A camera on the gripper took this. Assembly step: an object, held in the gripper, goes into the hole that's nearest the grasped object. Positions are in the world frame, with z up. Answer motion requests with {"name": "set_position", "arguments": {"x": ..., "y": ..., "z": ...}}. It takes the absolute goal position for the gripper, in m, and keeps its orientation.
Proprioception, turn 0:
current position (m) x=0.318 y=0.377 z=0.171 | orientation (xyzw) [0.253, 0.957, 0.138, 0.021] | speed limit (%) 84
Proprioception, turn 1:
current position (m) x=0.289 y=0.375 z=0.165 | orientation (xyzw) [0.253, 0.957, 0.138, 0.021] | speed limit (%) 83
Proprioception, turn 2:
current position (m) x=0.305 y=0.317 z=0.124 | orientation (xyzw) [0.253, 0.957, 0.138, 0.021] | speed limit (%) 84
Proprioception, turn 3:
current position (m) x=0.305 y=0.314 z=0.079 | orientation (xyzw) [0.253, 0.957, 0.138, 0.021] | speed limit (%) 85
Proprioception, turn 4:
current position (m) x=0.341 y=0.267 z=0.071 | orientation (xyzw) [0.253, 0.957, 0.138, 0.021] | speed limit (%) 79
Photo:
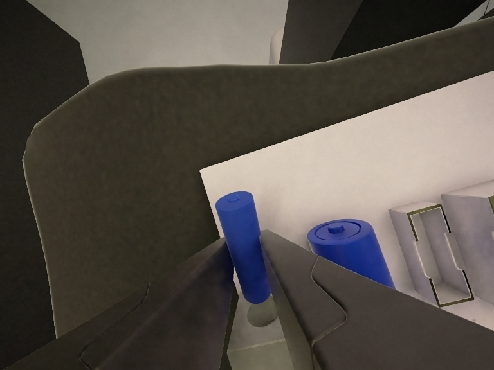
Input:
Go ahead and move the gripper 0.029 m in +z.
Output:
{"name": "set_position", "arguments": {"x": 0.341, "y": 0.267, "z": 0.100}}

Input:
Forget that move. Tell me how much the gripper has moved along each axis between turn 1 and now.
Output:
x=0.052 y=-0.108 z=-0.094
